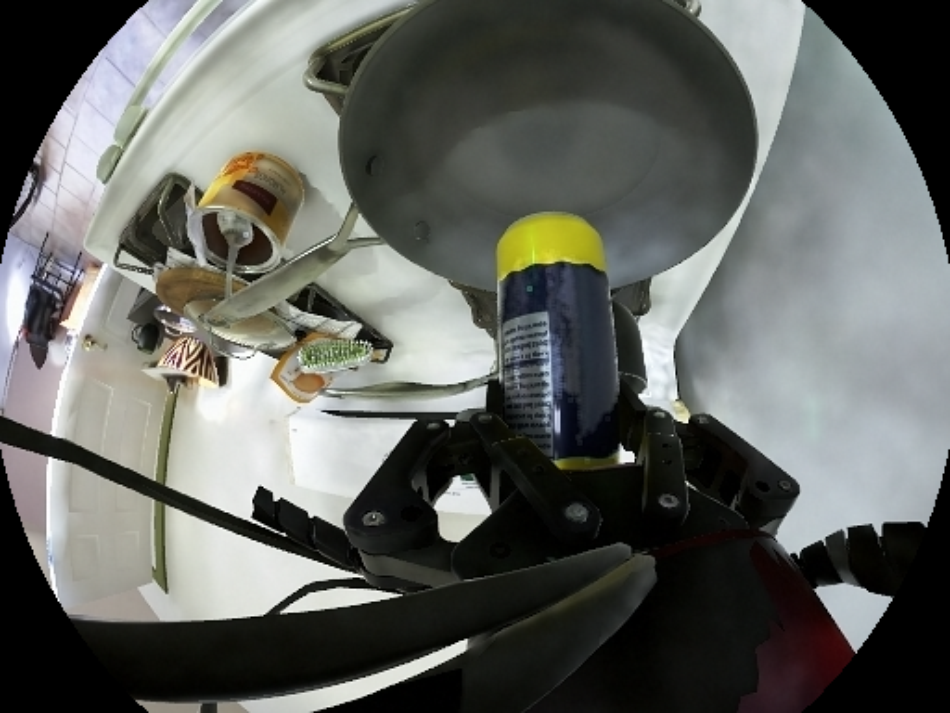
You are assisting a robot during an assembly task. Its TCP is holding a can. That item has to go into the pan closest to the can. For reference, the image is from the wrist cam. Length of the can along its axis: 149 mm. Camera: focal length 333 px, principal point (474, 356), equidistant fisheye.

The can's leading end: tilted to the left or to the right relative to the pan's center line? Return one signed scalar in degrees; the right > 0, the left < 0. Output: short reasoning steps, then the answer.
Leading end at (548, 235)
50 mm back along its center line: (556, 324)
If it were straight, that would be at (555, 317)
The difference has a component of 0.1 px to the left
At about 2.07 px/mm, that's 0.1 / 2.07 = 0.0 mm
Its rear end leans asin(0.0 / 50) = 0° that way
So: 0
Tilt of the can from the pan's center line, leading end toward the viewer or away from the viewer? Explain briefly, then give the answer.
If it were straight, the can would be seen about 50° from end-on
It's seen about 59° from end-on
Its rear end leans 59 - 50 = 9° away from the viewer, so its leading end points toward the viewer
So: toward
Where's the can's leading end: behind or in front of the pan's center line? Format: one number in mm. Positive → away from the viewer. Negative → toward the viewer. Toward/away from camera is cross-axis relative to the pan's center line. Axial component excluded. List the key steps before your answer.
Leading end at (548, 235), pan at (559, 191)
Gap along the axis ≈ 3.7 mm
Pushed straight in, it lands at (547, 230)
Its miss has a component of 38.0 px away from the viewer
Scale that way ≈ 1.34 px/mm
Offset = 38.0 / 1.34 = 28.4 mm
So: 28.4
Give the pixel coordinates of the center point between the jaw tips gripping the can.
(553, 396)
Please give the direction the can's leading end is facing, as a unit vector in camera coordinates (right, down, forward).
[-0.01, -0.98, 0.18]
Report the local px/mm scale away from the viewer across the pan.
1.5
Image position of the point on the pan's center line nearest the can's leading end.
(560, 196)
